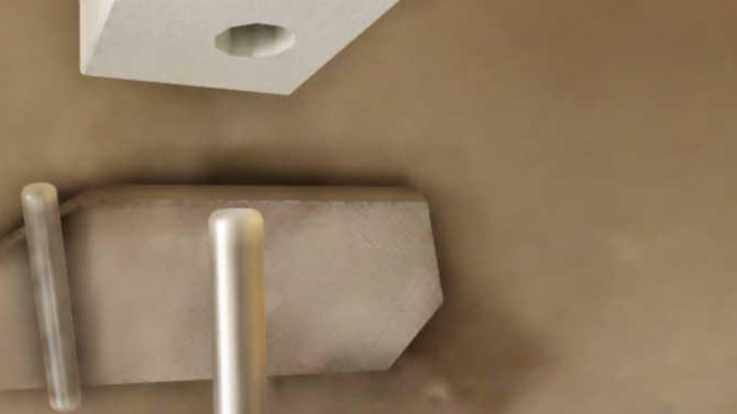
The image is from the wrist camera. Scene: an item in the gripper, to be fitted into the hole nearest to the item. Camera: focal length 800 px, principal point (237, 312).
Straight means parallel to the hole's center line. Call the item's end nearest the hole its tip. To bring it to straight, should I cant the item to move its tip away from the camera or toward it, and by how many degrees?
Tip away from the camera, 7.5°

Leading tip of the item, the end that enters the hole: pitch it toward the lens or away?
Away

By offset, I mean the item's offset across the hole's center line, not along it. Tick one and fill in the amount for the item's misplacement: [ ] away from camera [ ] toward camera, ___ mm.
Toward camera, 1 mm

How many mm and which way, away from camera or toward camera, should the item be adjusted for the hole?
1 mm away from the camera.

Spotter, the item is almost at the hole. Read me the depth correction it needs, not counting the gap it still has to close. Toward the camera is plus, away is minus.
-1 mm

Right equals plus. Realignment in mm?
3 mm
